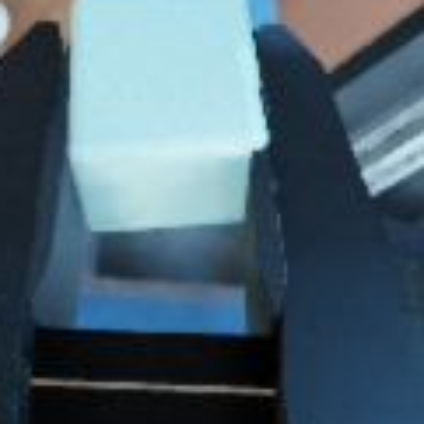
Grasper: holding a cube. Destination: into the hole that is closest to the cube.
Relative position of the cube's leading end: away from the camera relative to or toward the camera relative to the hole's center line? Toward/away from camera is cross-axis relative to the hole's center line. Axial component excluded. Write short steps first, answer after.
Leading end at (167, 144), hole at (172, 195)
Gap along the axis ≈ 29.7 mm
Pushed straight in, it lands at (169, 221)
Its miss has a component of 26.0 px toward the camera
Scale that way ≈ 5.74 px/mm
Offset = 26.0 / 5.74 = 4.5 mm
Answer: Toward

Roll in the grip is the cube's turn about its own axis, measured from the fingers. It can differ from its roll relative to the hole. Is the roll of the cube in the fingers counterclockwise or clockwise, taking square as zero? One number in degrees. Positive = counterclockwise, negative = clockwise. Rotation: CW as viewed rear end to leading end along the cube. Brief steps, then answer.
Across its leading end, its midline runs from (87, 150) to (247, 138)
Square in the fingers, that would run from (87, 142) to (248, 146)
So it's rolled about 5° counterclockwise
Answer: +5

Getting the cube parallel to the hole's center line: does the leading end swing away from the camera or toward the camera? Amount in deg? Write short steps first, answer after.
If it were straight, the cube would be seen about 25° from end-on
It's seen about 24° from end-on
Its rear end leans 25 - 24 = 1° toward the camera, so its leading end points away from the camera
Answer: Toward, 1°

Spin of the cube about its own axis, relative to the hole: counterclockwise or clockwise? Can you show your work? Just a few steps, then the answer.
Across its leading end, its midline runs from (87, 150) to (247, 138)
Matched to the hole, that would run from (88, 140) to (248, 148)
So it's rolled about 7° counterclockwise
Answer: Counterclockwise
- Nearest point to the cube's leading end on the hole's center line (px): (171, 116)
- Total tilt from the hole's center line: 1°
